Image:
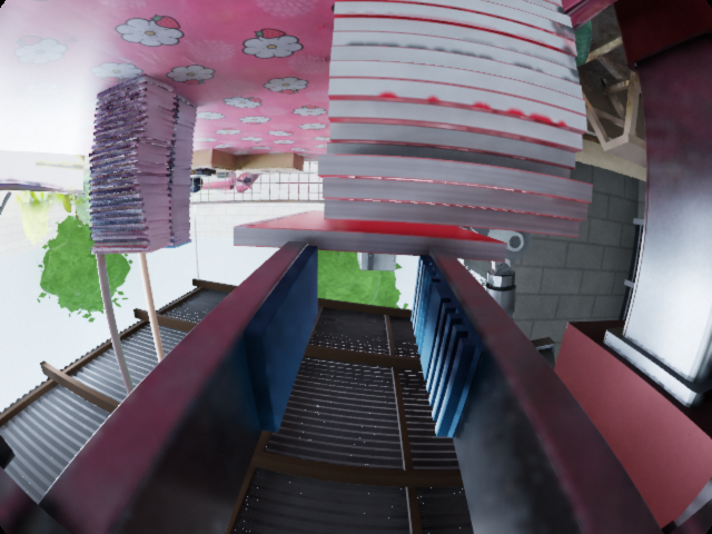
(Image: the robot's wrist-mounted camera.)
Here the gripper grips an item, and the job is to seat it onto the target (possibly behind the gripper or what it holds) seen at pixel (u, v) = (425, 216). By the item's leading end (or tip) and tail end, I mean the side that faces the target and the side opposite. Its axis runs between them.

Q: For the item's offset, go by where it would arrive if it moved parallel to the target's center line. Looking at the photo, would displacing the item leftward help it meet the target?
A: No
